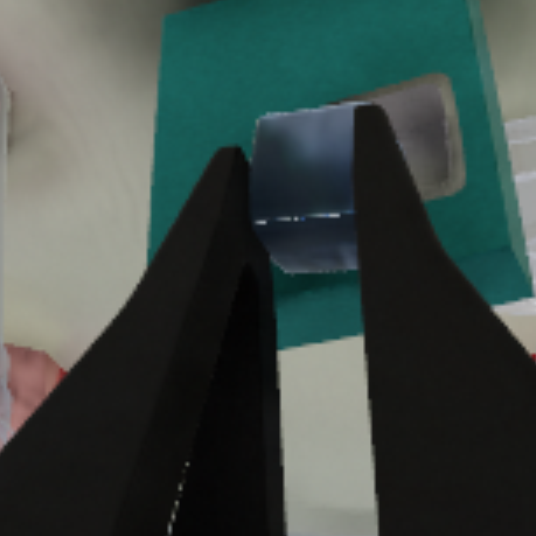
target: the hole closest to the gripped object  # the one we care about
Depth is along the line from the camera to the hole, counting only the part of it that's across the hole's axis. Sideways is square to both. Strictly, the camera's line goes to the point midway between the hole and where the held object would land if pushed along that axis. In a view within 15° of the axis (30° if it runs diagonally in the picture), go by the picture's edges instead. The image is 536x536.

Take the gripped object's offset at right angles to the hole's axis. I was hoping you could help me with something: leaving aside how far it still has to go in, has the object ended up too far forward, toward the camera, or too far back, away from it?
forward
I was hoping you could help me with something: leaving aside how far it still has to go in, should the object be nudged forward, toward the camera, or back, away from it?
back
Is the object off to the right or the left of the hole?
It's off to the left.
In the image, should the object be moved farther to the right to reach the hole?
Yes
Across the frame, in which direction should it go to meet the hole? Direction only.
right
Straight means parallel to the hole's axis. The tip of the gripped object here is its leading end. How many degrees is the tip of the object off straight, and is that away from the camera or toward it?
4°, away from the camera
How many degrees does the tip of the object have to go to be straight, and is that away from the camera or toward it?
4°, toward the camera
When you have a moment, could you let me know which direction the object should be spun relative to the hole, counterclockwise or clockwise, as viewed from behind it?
Counterclockwise
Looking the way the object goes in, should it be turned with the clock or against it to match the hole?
Against it
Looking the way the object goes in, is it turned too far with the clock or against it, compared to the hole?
With it
